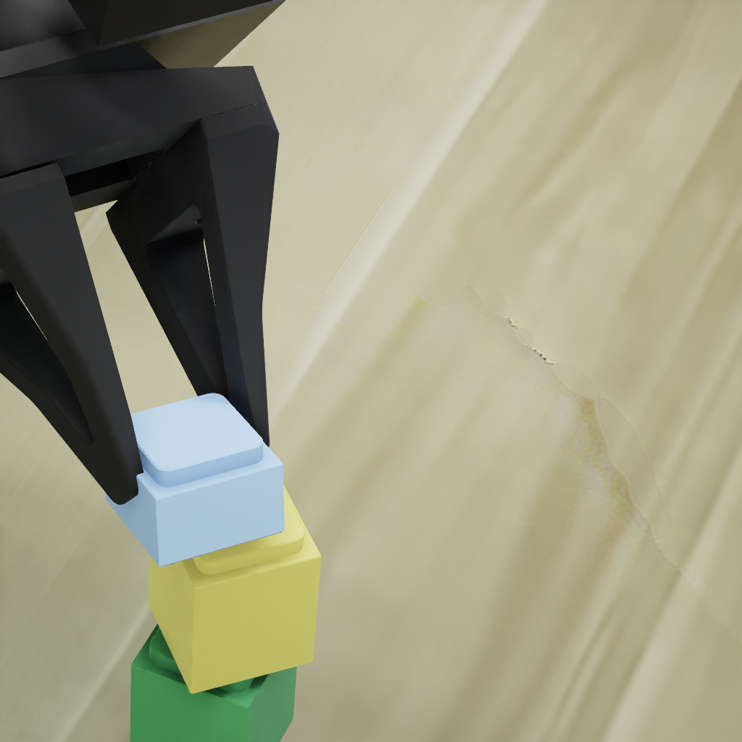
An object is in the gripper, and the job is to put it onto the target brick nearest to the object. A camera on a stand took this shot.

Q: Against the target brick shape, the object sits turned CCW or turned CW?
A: CCW
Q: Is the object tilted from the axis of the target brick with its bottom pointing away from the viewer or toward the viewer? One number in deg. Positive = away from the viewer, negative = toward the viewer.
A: -12
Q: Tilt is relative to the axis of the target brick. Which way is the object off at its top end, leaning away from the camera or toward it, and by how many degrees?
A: Away from the camera, 12°
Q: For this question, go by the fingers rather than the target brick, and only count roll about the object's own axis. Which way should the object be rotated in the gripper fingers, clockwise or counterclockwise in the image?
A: Counterclockwise
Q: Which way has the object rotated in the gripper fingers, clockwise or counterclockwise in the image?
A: Clockwise
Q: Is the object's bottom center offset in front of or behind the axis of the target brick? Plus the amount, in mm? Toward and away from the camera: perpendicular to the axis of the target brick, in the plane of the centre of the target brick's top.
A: in front, 8 mm
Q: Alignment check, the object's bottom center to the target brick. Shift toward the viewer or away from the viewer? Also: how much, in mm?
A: away, 8 mm
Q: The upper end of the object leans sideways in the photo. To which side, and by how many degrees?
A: Left, 4°
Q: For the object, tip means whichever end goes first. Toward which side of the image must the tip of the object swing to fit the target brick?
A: Left
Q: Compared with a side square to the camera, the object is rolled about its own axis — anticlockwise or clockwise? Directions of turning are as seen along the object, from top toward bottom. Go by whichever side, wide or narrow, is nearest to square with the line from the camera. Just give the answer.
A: anticlockwise
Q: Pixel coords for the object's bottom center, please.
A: (194,517)
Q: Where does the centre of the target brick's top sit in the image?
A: (236,511)
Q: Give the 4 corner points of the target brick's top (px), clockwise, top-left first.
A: (163,486), (268,461), (309,537), (202,564)
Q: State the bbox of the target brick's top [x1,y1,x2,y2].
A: [163, 461, 309, 564]
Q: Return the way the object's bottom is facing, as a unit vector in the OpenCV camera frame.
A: [0.01, 0.86, 0.51]
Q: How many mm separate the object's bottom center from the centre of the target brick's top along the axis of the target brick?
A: 5 mm
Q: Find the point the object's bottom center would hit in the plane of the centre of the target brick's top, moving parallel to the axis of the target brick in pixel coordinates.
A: (193,533)
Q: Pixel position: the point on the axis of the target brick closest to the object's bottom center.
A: (236,495)
